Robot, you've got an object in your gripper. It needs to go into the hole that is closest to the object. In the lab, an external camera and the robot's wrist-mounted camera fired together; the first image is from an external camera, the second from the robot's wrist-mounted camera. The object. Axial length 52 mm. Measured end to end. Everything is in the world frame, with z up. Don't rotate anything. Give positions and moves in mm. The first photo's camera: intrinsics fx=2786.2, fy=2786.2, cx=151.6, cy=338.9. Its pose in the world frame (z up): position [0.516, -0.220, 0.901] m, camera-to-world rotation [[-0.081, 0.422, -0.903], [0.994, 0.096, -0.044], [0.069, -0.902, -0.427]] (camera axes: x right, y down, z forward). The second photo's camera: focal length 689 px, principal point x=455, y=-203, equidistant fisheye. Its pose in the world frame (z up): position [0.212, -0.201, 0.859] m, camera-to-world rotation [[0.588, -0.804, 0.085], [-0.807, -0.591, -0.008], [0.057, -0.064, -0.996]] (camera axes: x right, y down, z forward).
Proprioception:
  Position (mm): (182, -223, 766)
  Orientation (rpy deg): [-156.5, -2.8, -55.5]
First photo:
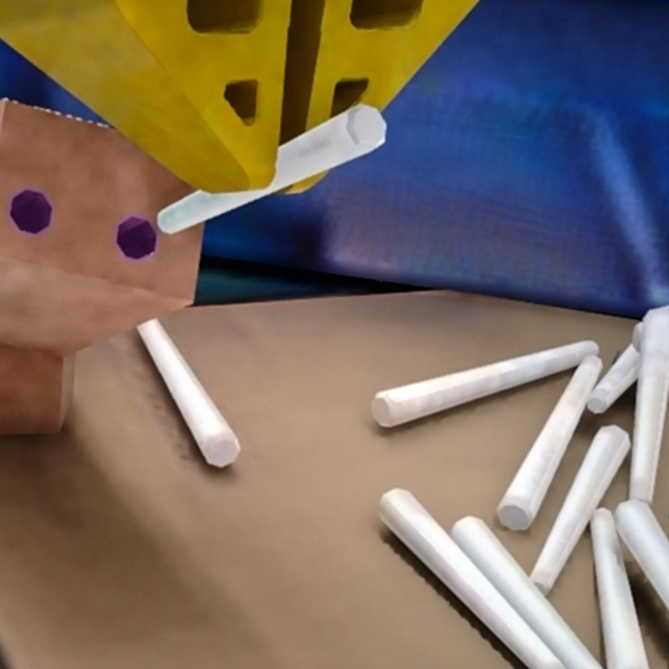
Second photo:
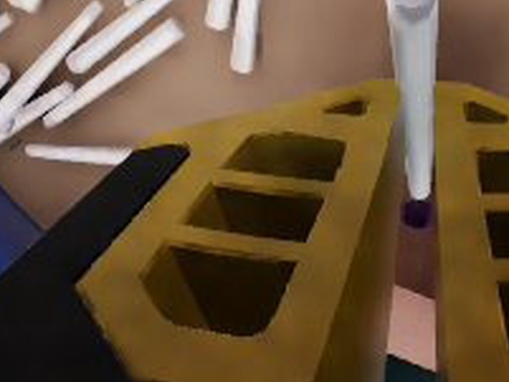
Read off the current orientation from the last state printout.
[-156.5, -2.8, -55.5]

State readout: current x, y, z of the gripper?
(182, -223, 766)

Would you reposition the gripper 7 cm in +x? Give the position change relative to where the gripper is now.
(70, 0, 0)

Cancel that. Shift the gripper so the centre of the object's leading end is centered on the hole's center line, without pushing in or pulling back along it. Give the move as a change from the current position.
(0, 0, 0)
